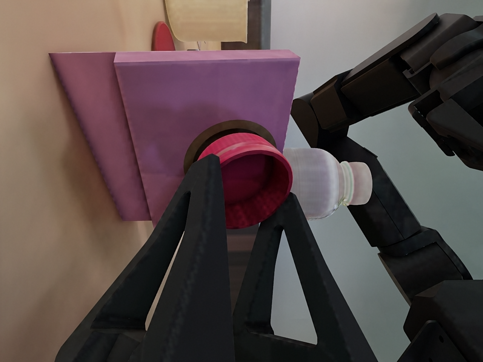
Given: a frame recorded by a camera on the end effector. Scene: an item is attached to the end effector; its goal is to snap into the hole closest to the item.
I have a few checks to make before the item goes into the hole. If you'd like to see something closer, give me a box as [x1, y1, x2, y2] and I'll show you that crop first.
[140, 70, 310, 240]
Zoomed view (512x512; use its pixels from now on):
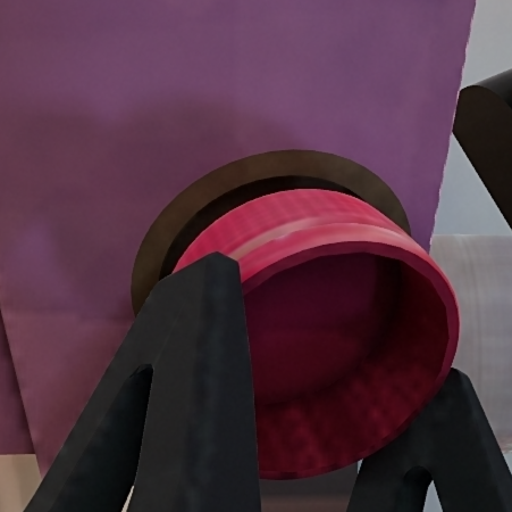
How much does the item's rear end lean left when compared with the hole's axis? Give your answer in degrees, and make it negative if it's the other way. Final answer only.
-4
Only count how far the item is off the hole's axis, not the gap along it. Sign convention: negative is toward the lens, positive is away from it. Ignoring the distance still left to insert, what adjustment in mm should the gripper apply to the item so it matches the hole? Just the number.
10.4
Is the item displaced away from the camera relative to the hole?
No
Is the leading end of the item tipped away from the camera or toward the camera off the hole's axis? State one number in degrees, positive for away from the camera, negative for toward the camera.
2
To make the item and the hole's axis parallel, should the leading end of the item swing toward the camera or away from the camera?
Toward
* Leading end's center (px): [285, 301]
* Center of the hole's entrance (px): [277, 281]
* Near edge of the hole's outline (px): [237, 187]
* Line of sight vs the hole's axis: 39°
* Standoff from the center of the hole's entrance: 18.0 mm
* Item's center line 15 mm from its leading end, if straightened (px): [312, 366]
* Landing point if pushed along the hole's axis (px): [258, 237]
